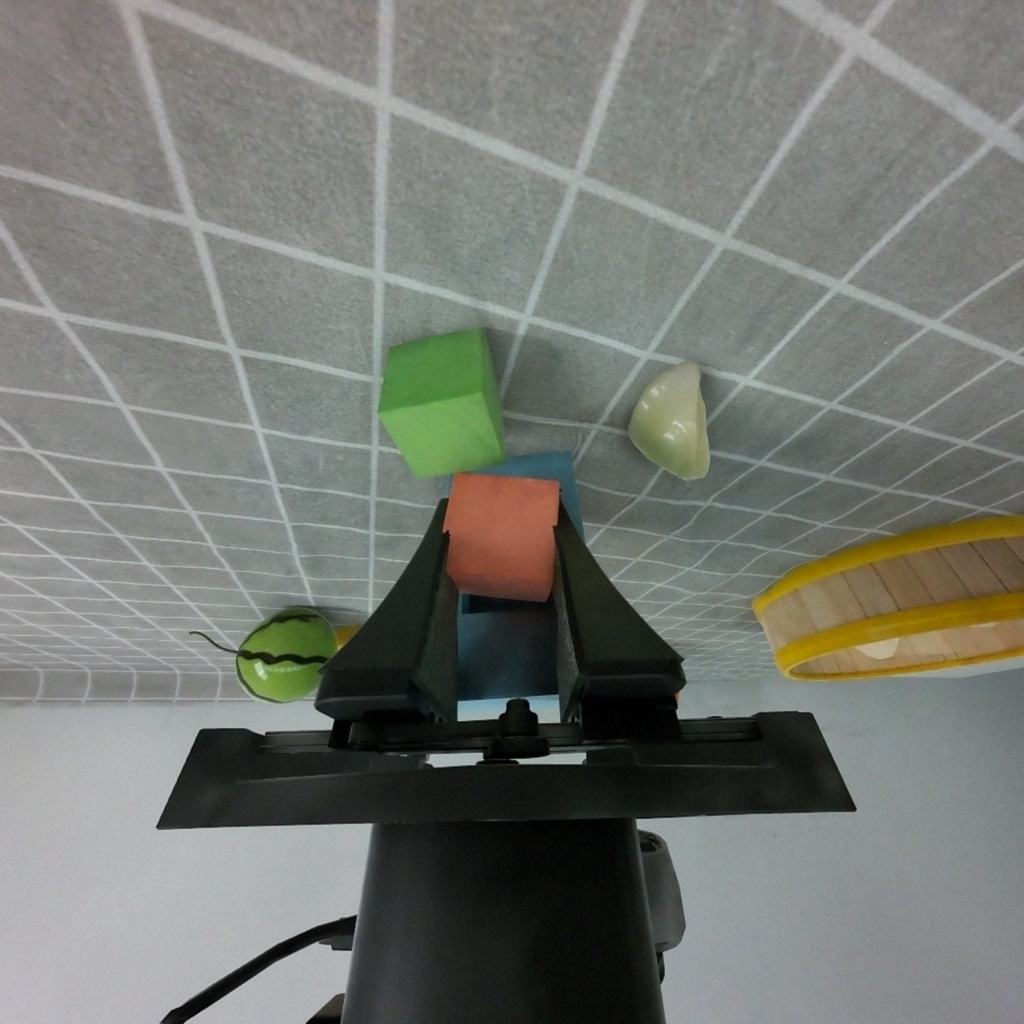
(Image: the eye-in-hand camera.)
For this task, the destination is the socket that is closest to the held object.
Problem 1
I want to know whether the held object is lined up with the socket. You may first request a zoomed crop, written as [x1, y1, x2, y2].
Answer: [420, 430, 640, 650]
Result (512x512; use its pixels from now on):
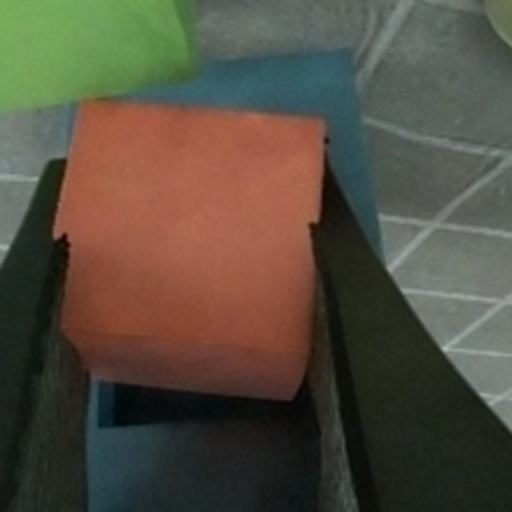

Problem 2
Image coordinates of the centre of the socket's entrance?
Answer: [204, 319]

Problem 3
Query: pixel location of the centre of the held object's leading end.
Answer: [197, 291]

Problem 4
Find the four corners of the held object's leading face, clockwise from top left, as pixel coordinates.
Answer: [110, 190], [308, 208], [294, 402], [78, 379]

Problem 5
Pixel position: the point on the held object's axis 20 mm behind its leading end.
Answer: [191, 252]

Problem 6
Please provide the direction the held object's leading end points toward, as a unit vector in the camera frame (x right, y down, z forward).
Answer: [0.02, 0.39, 0.92]

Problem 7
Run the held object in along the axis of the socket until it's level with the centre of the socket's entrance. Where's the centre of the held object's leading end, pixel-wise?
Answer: [203, 306]

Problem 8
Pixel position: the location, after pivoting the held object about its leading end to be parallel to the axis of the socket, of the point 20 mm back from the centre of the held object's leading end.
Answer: [174, 231]

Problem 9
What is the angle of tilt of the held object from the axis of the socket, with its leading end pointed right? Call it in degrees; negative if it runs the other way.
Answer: -4

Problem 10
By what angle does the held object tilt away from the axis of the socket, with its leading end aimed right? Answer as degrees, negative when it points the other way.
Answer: -4

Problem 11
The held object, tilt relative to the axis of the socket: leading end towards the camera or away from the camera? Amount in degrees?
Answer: 12° away

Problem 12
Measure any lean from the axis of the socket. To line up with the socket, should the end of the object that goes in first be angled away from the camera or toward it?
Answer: toward

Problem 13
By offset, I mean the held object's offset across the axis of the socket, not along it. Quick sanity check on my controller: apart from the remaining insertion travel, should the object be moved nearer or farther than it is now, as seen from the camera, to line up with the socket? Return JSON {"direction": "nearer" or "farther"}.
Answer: {"direction": "nearer"}

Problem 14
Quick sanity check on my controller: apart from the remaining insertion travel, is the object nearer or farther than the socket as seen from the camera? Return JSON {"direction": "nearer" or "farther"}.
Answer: {"direction": "farther"}

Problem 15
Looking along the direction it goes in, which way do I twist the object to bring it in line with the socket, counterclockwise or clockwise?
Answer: Twist it 9° counterclockwise.

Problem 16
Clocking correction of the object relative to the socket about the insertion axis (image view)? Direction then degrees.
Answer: CCW 9 deg

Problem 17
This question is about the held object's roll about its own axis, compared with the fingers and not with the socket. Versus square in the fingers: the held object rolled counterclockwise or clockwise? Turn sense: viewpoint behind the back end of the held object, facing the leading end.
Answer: clockwise

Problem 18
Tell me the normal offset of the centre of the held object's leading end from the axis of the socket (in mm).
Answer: 2.6
